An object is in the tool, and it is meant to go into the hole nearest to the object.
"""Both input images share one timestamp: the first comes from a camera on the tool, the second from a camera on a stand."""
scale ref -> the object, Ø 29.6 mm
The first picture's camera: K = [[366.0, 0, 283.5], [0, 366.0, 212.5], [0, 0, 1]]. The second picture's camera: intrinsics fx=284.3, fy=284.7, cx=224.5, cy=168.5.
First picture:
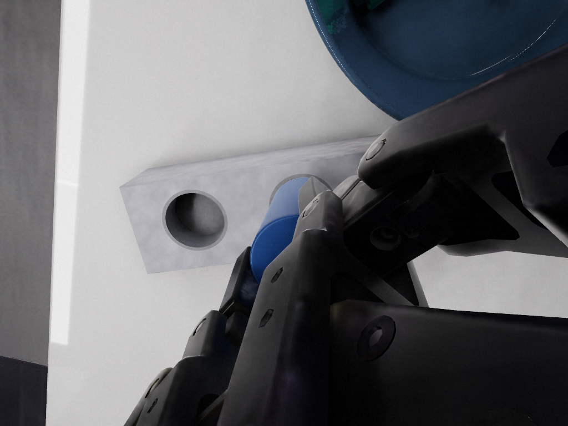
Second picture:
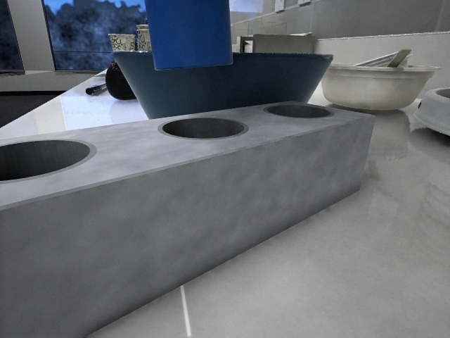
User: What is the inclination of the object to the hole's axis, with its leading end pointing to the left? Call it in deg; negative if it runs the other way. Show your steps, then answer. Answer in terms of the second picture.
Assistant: Leading end at [194, 67]
20 mm back along its center line: [188, 8]
If it were straight, that would be at [193, 7]
The difference has a component of 5.1 px to the left
At about 2.82 px/mm, that's 5.1 / 2.82 = 1.8 mm
Its back end leans asin(1.8 / 20) = 5° that way, so its leading end points to the right
Final answer: -5

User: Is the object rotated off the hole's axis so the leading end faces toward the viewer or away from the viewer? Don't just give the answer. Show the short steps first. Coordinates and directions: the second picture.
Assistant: If it were straight, the object would be seen about 87° from end-on
It's seen about 90° from end-on
Its back end leans 90 - 87 = 3° away from the viewer, so its leading end points toward the viewer
Final answer: toward

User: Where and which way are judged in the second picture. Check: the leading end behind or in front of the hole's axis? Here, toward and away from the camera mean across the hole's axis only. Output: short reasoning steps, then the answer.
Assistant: The second picture: leading end at [194, 67], hole at [203, 127]
The first picture: leading end at [303, 208], hole at [302, 206]
Let g be the gap along the axis, d the offset away from the second picture's camera, and s the offset to the right in the second picture
s ≈ -3.2 mm
In the second picture it looks 22.6 mm out along the axis: 0.97 g + 0.24 d = 22.6
In the first picture it looks 1.0 mm out along the axis: 0.34 g - 0.81 d + 0.47 s = 1.0
Solving: g = 21.8 mm, d = 6.1 mm
Final answer: behind
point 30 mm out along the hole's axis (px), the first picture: [304, 229]
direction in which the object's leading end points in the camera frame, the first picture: [0.08, -0.28, 0.96]
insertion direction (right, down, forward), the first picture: [0.02, -0.36, 0.93]
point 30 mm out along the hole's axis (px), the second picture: [202, 43]
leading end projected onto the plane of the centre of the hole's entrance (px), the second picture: [195, 123]
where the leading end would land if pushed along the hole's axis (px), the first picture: [302, 194]

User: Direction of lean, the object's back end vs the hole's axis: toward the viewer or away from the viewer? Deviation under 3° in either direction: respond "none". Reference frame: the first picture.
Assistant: toward

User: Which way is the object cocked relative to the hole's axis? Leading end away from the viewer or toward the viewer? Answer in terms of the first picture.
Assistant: away
